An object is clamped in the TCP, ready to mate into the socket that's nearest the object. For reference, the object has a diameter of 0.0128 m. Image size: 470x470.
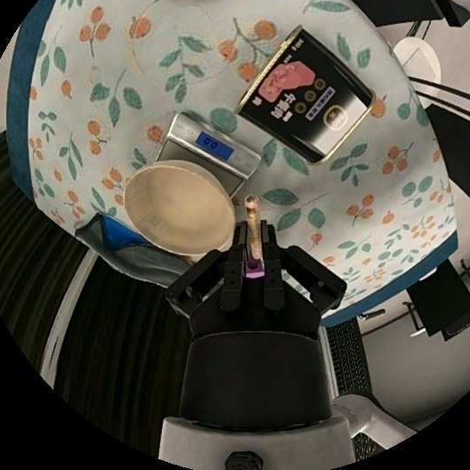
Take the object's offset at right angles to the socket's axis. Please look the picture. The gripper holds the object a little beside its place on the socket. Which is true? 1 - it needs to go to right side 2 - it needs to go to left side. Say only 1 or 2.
2
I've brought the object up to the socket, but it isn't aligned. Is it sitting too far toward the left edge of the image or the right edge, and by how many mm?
The right edge, 4.2 mm
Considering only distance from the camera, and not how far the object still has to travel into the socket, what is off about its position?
It is too far from the camera
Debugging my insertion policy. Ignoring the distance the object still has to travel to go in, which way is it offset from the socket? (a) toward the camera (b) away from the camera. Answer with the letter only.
b
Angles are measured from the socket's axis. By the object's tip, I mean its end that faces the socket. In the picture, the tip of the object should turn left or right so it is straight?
left
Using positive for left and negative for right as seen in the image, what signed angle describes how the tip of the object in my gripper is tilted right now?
-10°
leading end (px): x=257, y=255
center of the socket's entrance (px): x=252, y=264
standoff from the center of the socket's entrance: 9.0 mm
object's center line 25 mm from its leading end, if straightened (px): x=260, y=242
